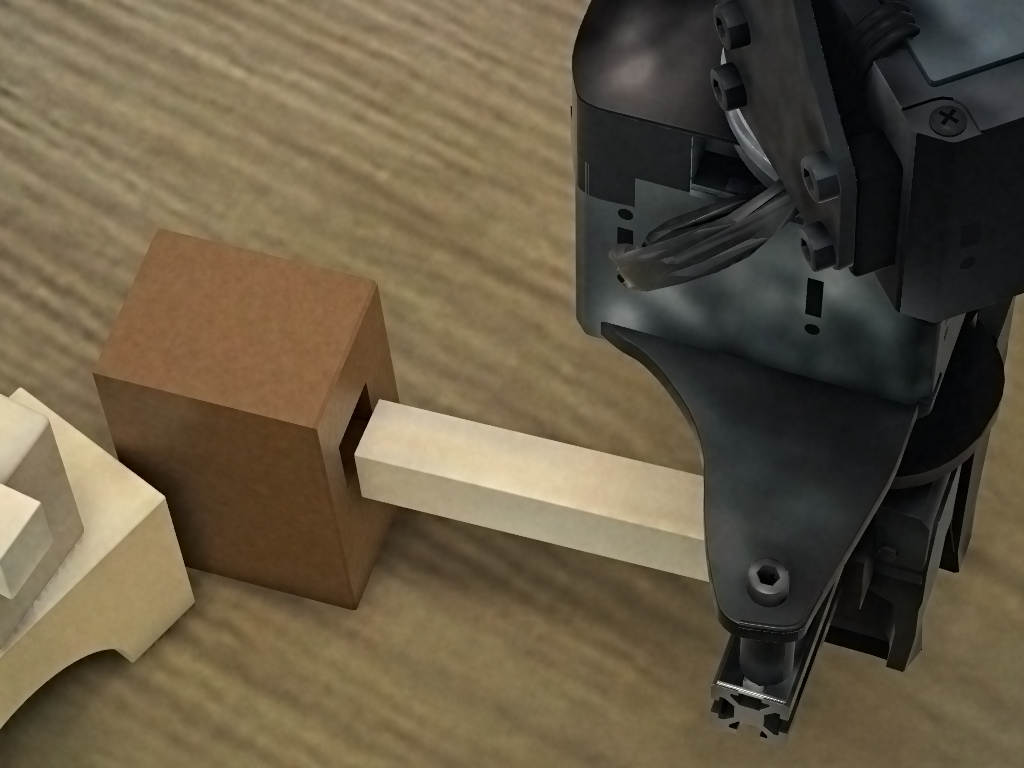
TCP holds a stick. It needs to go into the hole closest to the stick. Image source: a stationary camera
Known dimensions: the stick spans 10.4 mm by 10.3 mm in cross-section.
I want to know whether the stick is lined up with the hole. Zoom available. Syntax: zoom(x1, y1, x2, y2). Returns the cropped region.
zoom(260, 300, 620, 660)
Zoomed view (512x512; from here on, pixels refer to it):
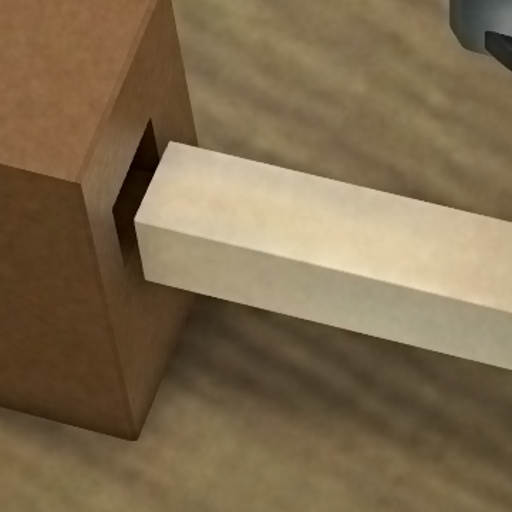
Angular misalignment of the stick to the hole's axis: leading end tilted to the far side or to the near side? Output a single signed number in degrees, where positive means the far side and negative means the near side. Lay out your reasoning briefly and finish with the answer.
If it were straight, the stick would be seen about 75° from end-on
It's seen about 73° from end-on
Its rear end leans 75 - 73 = 2° to the near side, so its leading end points to the far side
Answer: +2
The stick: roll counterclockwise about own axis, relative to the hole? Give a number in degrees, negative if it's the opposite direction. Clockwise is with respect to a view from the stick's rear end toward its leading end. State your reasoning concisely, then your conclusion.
Across its leading end, its midline runs from (138, 250) to (174, 170)
Matched to the hole, that would run from (138, 252) to (174, 167)
So it's rolled about 5° clockwise
Answer: -5
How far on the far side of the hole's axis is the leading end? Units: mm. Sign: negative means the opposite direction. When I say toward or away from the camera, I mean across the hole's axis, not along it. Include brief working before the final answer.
Leading end at (156, 210), hole at (137, 192)
Gap along the axis ≈ 1.3 mm
Pushed straight in, it lands at (143, 207)
Its miss has a component of 9.5 px to the far side
Scale that way ≈ 2.66 px/mm
Offset = 9.5 / 2.66 = 3.6 mm
Answer: +3.6
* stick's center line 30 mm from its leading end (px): (442, 279)
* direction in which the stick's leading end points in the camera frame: [-0.94, -0.22, 0.26]
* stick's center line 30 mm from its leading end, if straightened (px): (443, 282)
